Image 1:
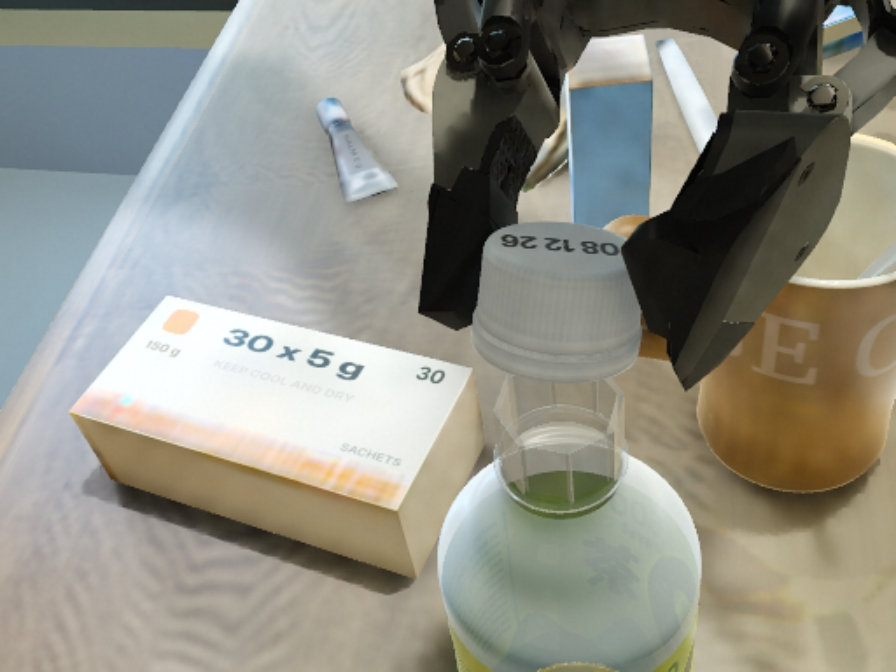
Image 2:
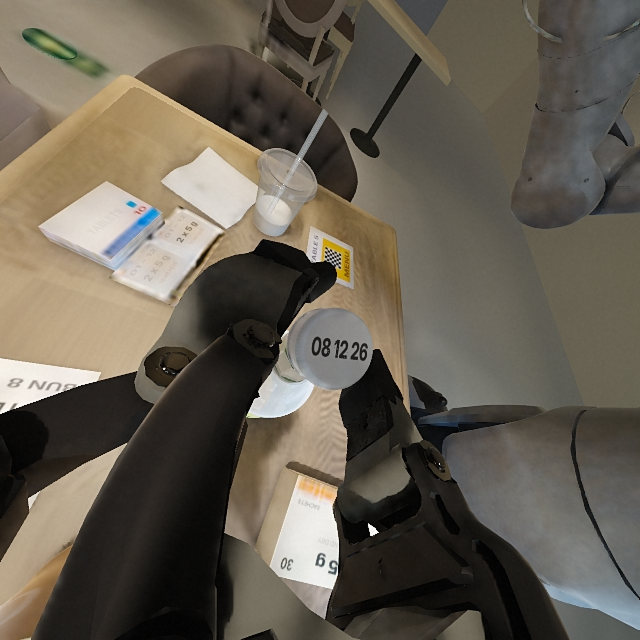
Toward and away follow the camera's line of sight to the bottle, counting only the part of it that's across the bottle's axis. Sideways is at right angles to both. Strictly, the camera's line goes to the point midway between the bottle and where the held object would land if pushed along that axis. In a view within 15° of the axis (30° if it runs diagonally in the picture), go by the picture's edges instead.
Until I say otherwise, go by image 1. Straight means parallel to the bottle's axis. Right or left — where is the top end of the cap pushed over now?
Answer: It is pushed over to the right.
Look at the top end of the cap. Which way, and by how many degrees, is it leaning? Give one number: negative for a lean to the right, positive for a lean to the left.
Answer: -10°
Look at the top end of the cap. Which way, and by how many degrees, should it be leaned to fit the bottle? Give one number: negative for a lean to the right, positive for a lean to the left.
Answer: +10°
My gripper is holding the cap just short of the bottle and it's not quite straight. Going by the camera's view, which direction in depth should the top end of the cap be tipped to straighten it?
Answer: Toward the camera
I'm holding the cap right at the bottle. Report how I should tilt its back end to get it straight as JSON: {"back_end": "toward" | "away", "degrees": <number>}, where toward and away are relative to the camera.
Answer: {"back_end": "toward", "degrees": 21}
